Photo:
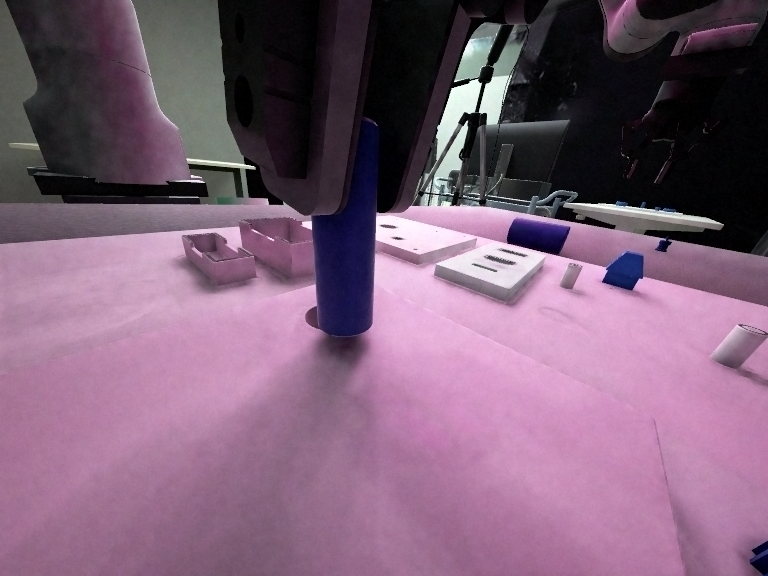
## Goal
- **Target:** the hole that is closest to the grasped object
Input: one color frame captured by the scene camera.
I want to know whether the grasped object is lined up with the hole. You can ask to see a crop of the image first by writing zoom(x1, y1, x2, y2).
zoom(220, 180, 530, 490)
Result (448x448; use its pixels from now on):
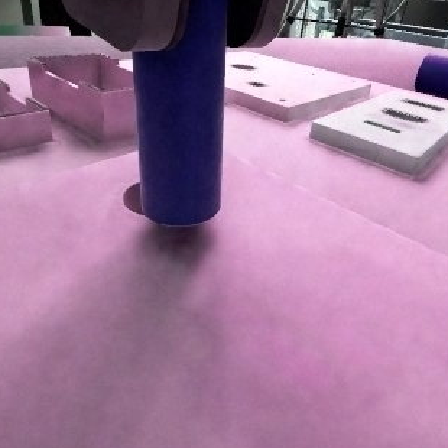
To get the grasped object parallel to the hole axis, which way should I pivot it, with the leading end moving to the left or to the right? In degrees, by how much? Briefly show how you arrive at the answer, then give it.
Leading end at (182, 207)
30 mm back along its center line: (179, 50)
If it were straight, that would be at (189, 52)
The difference has a component of 9.1 px to the left
At about 6.18 px/mm, that's 9.1 / 6.18 = 1.5 mm
Its back end leans asin(1.5 / 30) = 3° that way, so its leading end points to the right
=> left, 3°
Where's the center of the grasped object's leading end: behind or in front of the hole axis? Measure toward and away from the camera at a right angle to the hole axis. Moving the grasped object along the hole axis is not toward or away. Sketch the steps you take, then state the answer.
Leading end at (182, 207), hole at (160, 195)
Gap along the axis ≈ 4.1 mm
Pushed straight in, it lands at (181, 224)
Its miss has a component of 28.5 px toward the viewer
Scale that way ≈ 2.65 px/mm
Offset = 28.5 / 2.65 = 10.8 mm
=> in front
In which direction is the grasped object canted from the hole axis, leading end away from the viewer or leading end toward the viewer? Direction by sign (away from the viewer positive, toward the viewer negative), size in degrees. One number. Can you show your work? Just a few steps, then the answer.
If it were straight, the grasped object would be seen about 56° from end-on
It's seen about 60° from end-on
Its back end leans 60 - 56 = 4° away from the viewer, so its leading end points toward the viewer
=> -4
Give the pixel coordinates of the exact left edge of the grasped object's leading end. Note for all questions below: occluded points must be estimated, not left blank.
(141, 209)
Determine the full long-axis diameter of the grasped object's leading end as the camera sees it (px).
79 px
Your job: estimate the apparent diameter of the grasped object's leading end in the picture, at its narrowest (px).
40 px
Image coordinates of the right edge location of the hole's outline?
(196, 196)
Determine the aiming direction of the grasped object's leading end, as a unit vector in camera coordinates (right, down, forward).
[-0.05, 0.93, 0.37]
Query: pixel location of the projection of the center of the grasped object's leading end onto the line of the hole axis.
(160, 180)
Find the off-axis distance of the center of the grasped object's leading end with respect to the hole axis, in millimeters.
11.7 mm
